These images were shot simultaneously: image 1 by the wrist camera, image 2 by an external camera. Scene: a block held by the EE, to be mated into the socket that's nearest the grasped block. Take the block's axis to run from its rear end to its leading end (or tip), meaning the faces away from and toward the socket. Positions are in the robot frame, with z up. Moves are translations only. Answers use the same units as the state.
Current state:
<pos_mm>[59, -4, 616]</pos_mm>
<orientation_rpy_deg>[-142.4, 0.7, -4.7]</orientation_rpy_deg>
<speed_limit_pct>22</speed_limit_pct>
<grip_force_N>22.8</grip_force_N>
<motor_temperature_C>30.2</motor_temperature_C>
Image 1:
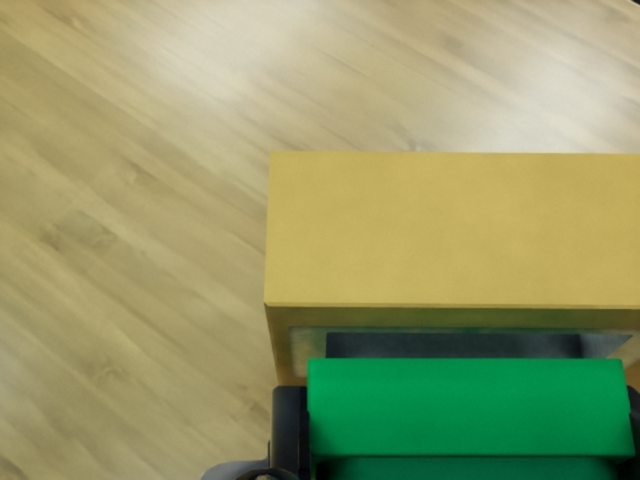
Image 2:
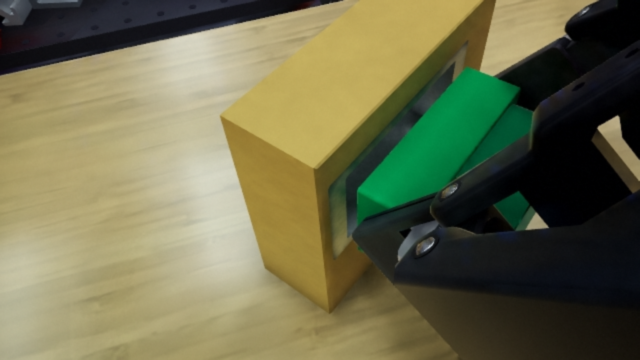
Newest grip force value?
22.8 N

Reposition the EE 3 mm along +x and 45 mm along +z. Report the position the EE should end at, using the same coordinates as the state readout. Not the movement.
[62, -4, 661]
